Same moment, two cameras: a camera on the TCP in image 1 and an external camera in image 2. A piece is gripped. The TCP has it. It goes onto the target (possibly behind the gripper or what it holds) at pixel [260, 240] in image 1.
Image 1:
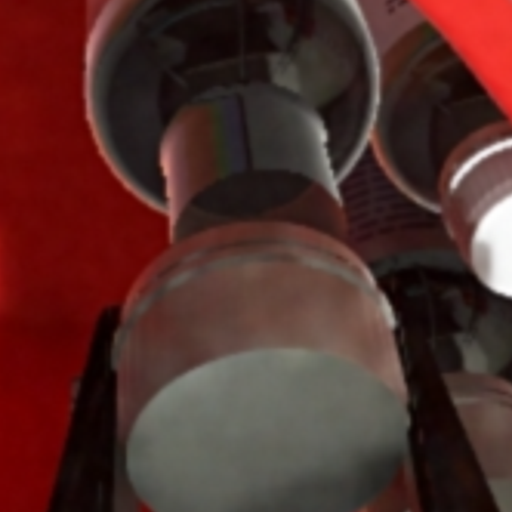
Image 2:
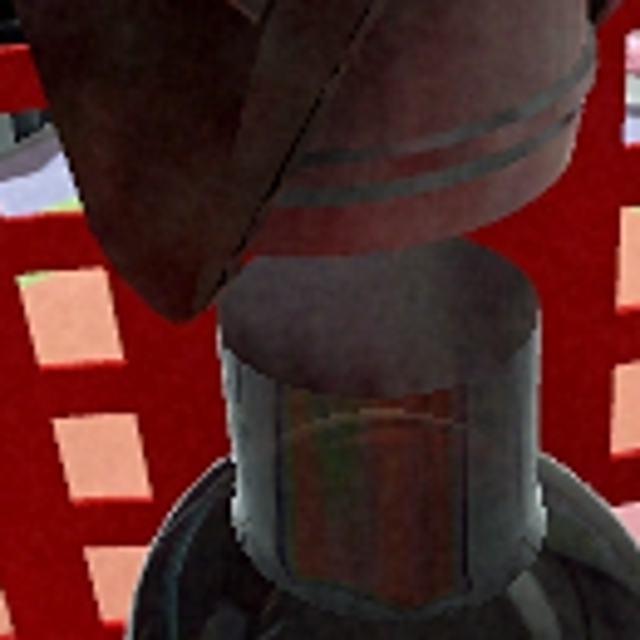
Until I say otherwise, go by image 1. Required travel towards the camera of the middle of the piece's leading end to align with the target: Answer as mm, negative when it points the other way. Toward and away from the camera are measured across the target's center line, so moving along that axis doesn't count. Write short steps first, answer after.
Image 1: leading end at (251, 319), target at (260, 240)
Image 2: leading end at (330, 143), target at (372, 301)
Let g be the gap along the axis, d the offset away from image 1's camera, and s the offset to the right in image 1
s ≈ -2.3 mm
In image 1 it looks 7.8 mm out along the axis: 0.67 g + 0.74 d + 0.01 s = 7.8
In image 2 it looks 9.5 mm out along the axis: 0.84 g - 0.36 d + 0.4 s = 9.5
Solving: g = 12.2 mm, d = -0.5 mm
So: -0.5
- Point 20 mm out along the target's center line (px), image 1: (283, 377)
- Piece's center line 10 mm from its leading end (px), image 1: (261, 396)
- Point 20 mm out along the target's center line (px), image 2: (356, 10)
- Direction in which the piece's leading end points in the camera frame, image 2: [0.16, 0.88, 0.45]
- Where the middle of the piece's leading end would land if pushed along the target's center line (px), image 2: (342, 313)
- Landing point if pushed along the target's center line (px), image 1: (239, 240)
